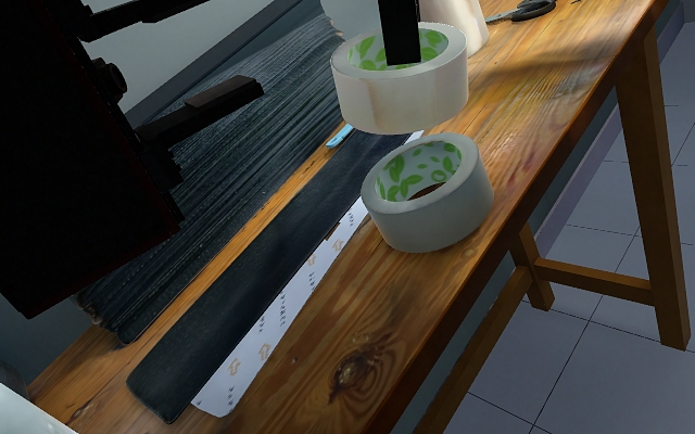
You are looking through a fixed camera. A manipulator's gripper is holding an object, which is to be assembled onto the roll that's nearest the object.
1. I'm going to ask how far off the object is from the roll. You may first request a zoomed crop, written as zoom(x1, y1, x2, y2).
zoom(290, 0, 570, 280)
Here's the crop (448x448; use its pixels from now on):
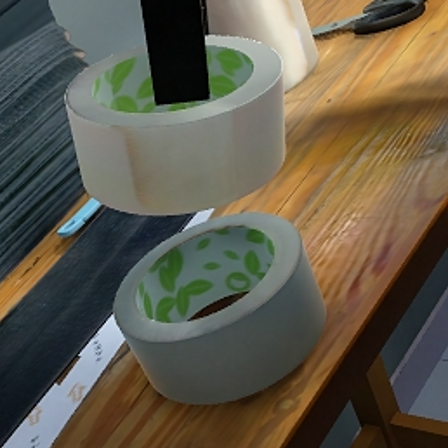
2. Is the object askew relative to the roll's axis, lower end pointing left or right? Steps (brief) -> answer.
Lower end at (181, 161)
30 mm back along its center line: (175, 107)
If it were straight, that would be at (158, 111)
The difference has a component of 16.9 px right
At about 2.06 px/mm, that's 16.9 / 2.06 = 8.2 mm
Its top leans asin(8.2 / 30) = 16° that way, so its lower end points left
Final answer: left
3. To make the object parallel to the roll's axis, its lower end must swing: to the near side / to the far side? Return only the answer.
near side
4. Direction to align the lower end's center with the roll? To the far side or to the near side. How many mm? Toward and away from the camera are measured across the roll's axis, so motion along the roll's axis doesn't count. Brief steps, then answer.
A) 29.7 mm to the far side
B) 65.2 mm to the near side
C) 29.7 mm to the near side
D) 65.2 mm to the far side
Lower end at (181, 161), roll at (202, 272)
Gap along the axis ≈ 48.6 mm
Pushed straight on, it lands at (215, 235)
Its miss has a component of 27.9 px to the far side
Scale that way ≈ 0.94 px/mm
Offset = 27.9 / 0.94 = 29.7 mm
Final answer: C
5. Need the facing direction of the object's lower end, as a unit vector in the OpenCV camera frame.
[0.18, 0.75, 0.64]
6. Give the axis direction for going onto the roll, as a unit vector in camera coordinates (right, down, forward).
[0.45, 0.71, 0.54]
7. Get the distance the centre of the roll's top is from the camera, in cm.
41.1 cm
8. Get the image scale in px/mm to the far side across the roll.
1.0
